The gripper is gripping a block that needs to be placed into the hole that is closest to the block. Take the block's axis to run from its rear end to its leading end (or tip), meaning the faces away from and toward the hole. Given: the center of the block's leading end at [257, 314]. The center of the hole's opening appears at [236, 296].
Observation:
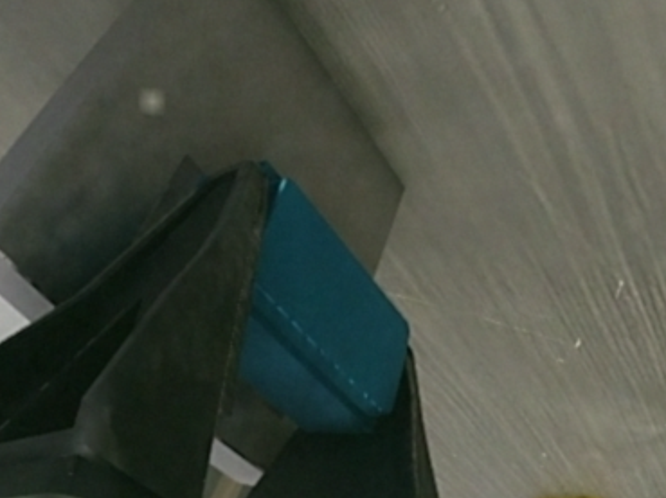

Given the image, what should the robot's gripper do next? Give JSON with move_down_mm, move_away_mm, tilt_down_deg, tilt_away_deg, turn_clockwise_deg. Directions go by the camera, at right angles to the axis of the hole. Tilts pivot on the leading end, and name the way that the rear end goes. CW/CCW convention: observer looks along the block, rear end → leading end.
{"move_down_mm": -4.5, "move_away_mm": 3.3, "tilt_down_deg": 5, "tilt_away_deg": -2, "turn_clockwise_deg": 0}
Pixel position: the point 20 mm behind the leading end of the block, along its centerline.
[327, 307]
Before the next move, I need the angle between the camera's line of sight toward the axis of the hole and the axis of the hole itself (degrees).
47 degrees
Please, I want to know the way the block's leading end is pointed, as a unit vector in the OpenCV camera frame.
[-0.78, 0.28, 0.56]
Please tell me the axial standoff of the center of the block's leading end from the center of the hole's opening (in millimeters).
10 mm
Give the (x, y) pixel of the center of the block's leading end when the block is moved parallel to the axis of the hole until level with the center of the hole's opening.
[226, 314]
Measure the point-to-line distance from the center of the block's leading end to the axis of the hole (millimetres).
6 mm
